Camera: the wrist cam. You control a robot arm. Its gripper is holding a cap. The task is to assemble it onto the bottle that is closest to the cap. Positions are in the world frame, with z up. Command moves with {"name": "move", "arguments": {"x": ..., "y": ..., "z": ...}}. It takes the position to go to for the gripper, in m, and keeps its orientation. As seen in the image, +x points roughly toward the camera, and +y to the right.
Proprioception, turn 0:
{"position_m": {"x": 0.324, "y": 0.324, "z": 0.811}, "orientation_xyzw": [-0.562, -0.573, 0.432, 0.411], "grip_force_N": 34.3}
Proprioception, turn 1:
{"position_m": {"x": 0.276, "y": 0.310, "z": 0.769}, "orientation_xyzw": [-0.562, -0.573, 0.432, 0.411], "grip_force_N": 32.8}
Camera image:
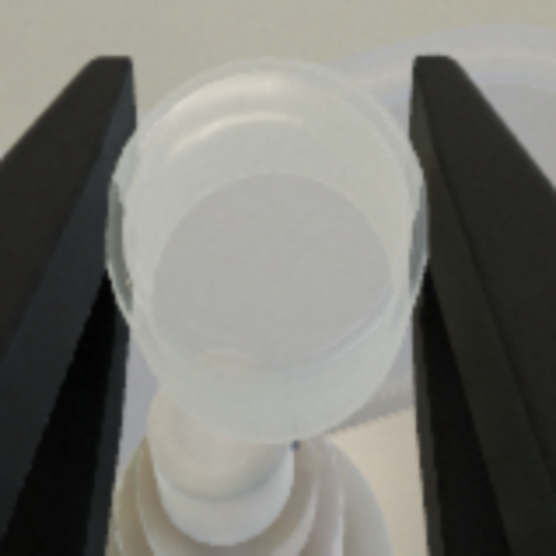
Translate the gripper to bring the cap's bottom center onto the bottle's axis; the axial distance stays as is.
{"name": "move", "arguments": {"x": 0.275, "y": 0.304, "z": 0.769}}
